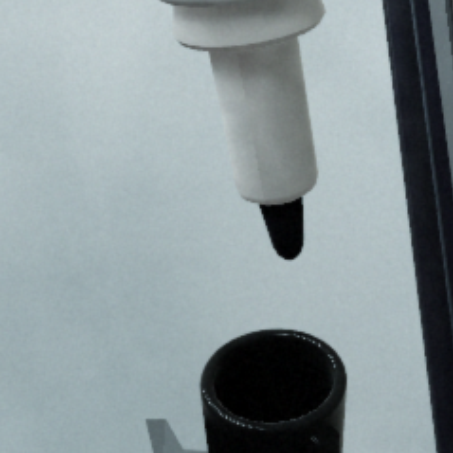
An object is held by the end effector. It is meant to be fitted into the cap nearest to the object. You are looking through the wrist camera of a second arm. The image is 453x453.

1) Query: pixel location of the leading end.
(290, 258)

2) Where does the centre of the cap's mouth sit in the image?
(273, 375)

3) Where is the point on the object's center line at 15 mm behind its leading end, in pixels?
(264, 108)

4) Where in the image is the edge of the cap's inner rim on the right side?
(334, 373)

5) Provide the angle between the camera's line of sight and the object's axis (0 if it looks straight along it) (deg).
60

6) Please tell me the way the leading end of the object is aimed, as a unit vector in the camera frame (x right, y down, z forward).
[0.12, 0.92, 0.38]

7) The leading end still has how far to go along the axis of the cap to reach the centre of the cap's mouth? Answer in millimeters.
13.6 mm

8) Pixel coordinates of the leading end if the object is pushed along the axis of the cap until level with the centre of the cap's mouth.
(292, 371)

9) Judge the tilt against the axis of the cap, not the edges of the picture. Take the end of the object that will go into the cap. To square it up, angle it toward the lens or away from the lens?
Away from the lens

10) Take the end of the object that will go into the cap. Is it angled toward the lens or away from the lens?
Toward the lens

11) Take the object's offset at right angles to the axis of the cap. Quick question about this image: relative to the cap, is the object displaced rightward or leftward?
It's displaced rightward.

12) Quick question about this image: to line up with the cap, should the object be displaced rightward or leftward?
It should be displaced leftward.

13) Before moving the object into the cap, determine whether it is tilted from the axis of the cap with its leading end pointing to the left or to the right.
Right

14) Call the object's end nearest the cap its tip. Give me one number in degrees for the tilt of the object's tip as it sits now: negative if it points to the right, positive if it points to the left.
-8°

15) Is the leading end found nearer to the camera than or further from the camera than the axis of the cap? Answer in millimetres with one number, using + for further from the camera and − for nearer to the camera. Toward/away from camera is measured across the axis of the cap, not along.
0.5
